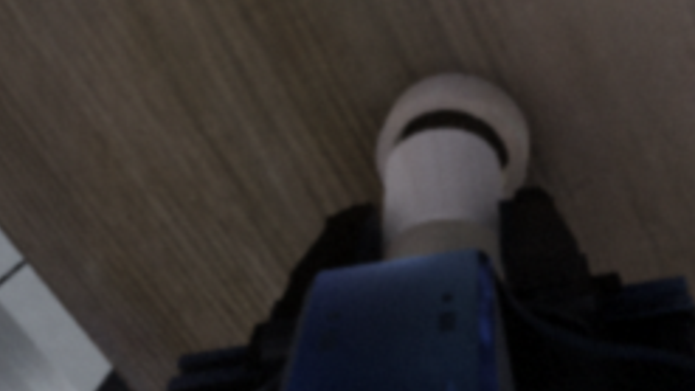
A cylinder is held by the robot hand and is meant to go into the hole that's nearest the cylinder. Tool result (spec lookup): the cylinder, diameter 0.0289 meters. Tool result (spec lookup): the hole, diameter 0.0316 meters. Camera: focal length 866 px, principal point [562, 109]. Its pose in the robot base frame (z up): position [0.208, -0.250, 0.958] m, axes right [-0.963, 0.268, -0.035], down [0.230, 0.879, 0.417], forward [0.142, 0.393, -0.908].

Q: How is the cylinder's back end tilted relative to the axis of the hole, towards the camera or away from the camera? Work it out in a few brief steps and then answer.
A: Leading end at [443, 170]
20 mm back along its center line: [445, 228]
If it were straight, that would be at [429, 212]
The difference has a component of 13.5 px away from the camera
At about 3.59 px/mm, that's 13.5 / 3.59 = 3.8 mm
Its back end leans asin(3.8 / 20) = 11° that way, so its leading end points towards the camera
=> away
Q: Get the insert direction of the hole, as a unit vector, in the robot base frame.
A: [0.00, 0.00, -1.00]
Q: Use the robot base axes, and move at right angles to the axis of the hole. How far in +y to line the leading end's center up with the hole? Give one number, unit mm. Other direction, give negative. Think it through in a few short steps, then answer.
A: Move right ≈ 1.1 mm, along [-0.82, 0.57, 0.00]
Move away from the camera ≈ 5.0 mm, along [0.57, 0.82, 0.00]
y: 1.1 × 0.57 + 5.0 × 0.82 = 4.7 mm
=> 4.7
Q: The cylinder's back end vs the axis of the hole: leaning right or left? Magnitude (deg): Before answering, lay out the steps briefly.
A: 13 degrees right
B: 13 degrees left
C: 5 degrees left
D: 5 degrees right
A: Leading end at [443, 170]
20 mm back along its center line: [445, 228]
If it were straight, that would be at [429, 212]
The difference has a component of 19.8 px right
At about 4.26 px/mm, that's 19.8 / 4.26 = 4.6 mm
Its back end leans asin(4.6 / 20) = 13° that way, so its leading end points left
=> A
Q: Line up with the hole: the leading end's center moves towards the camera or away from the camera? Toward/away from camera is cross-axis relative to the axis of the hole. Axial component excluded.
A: away
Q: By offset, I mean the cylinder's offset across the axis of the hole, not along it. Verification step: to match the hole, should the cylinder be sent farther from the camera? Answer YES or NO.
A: YES
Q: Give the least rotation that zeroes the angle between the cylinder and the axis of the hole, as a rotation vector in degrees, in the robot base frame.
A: [17, 5, 0]
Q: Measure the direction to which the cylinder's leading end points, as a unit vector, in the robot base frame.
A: [0.08, -0.29, -0.95]
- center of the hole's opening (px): [450, 163]
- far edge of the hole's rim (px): [434, 211]
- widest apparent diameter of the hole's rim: 118 px
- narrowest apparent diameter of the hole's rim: 102 px
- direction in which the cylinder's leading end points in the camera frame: [-0.13, -0.63, 0.77]
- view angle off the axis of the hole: 30 degrees
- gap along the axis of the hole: 13.4 mm
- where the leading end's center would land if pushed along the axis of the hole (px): [451, 147]
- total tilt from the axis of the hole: 17 degrees
